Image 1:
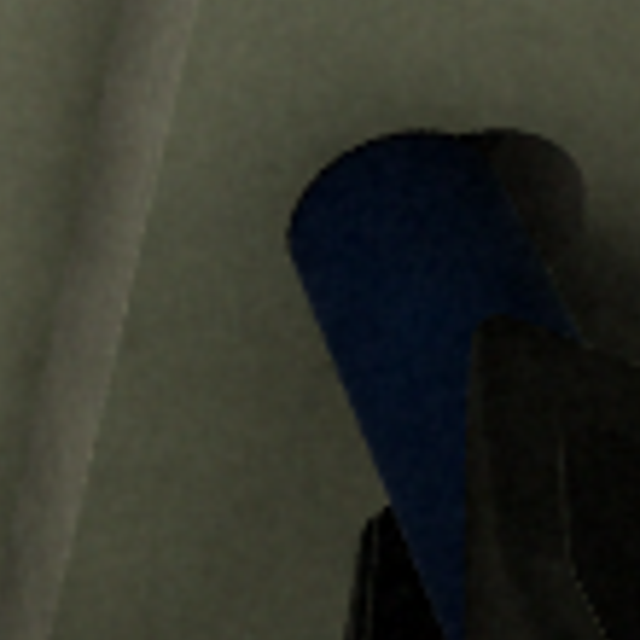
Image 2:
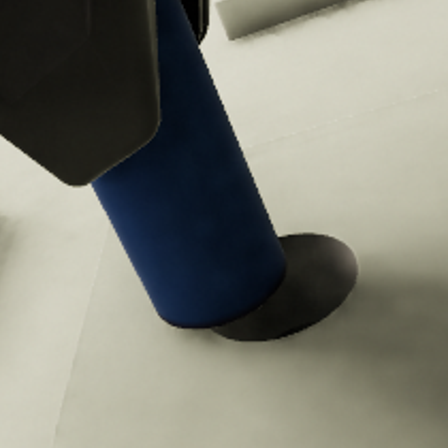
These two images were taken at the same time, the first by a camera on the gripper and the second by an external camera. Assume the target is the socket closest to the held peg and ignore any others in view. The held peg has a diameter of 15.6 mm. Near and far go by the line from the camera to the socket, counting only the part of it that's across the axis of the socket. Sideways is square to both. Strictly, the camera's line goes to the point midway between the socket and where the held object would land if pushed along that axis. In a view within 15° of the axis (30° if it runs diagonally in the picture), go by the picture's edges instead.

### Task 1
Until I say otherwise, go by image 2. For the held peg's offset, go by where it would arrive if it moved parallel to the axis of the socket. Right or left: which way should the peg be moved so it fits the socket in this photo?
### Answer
right
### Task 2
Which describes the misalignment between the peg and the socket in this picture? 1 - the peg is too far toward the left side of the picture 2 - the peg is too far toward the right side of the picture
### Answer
1
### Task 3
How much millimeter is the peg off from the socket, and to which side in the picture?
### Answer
5.6 mm to the left
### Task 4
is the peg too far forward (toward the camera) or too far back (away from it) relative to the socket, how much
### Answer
too far back, 3.6 mm
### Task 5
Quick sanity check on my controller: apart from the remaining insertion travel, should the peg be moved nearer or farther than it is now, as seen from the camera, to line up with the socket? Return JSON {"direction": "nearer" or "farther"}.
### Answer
{"direction": "nearer"}
